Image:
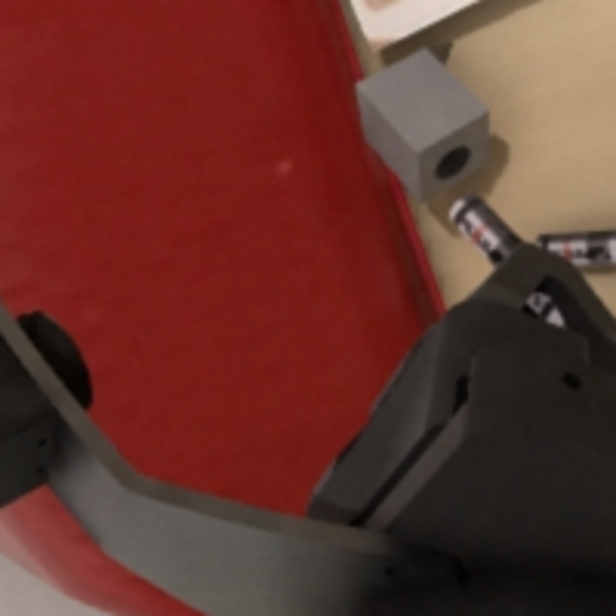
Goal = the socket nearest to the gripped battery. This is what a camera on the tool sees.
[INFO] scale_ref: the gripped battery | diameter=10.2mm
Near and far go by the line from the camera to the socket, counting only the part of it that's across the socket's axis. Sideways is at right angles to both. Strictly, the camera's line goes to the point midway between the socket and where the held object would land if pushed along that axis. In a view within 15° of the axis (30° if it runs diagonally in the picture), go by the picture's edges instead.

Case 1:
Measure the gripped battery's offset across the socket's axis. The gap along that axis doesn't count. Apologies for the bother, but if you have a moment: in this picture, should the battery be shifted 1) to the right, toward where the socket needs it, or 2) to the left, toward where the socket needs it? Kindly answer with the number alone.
1
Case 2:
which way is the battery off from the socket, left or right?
left
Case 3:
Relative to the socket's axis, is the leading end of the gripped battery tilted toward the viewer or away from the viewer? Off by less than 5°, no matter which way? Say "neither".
neither
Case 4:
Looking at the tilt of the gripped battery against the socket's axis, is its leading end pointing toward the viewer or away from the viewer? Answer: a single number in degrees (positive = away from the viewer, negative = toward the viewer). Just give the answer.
0
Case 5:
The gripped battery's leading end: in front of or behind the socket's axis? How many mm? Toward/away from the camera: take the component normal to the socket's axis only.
3 mm in front
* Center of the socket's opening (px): (452, 163)
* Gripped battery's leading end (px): (460, 203)
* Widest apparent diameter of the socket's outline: 44 px
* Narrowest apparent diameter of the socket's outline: 22 px
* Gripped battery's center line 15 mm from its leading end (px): (496, 240)
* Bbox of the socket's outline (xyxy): [434, 145, 470, 179]
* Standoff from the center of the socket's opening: 12 mm
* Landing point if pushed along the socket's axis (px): (434, 174)
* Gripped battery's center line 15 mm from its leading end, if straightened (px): (496, 240)
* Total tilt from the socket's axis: 0°
